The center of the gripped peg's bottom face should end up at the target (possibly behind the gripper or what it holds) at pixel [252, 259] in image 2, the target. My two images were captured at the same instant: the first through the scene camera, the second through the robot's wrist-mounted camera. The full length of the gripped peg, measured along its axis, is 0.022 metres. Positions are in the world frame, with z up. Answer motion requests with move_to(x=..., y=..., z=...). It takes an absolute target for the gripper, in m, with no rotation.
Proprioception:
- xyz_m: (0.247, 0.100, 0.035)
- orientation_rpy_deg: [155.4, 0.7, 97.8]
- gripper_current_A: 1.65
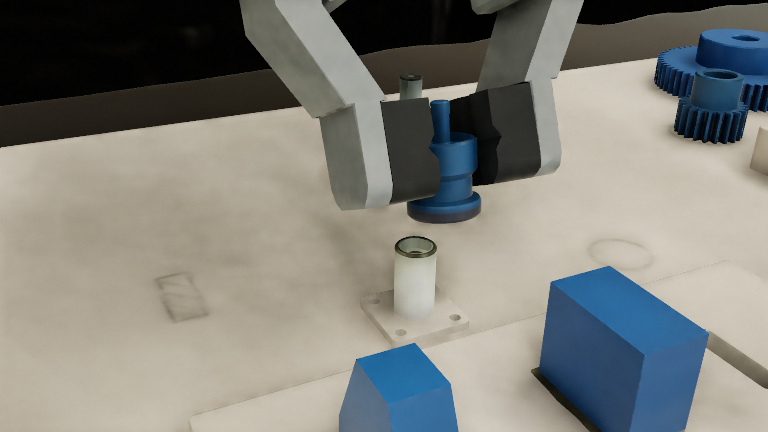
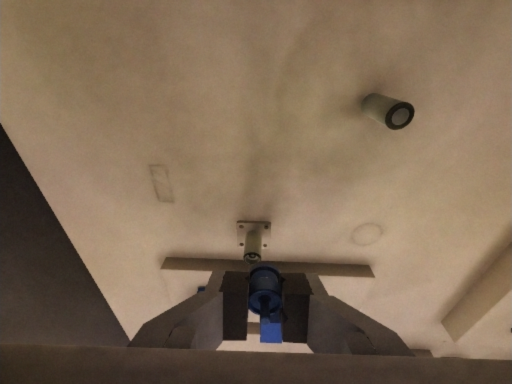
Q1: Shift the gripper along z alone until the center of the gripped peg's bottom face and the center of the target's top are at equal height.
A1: move_to(x=0.247, y=0.100, z=0.028)
